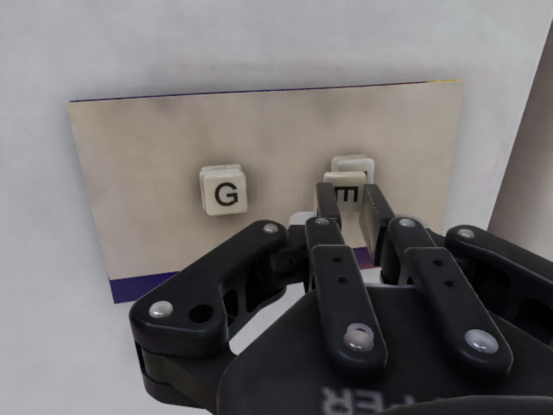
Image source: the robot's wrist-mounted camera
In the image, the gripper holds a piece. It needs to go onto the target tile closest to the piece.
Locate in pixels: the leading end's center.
[343, 190]

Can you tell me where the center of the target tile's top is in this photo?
[356, 179]

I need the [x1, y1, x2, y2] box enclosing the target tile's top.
[337, 159, 375, 199]

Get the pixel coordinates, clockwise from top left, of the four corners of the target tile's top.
[338, 162], [375, 159], [373, 195], [337, 199]

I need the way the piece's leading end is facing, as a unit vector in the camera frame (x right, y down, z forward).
[0.04, -0.44, 0.90]

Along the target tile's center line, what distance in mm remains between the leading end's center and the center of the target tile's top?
10 mm

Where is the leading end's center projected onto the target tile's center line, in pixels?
[364, 185]

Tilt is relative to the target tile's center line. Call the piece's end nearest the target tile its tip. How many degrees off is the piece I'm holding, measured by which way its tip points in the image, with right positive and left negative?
13.1°

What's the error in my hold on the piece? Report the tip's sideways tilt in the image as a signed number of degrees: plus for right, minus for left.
13.1°

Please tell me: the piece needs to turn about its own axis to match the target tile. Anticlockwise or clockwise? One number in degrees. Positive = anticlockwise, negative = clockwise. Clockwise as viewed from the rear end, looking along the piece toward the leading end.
0.4
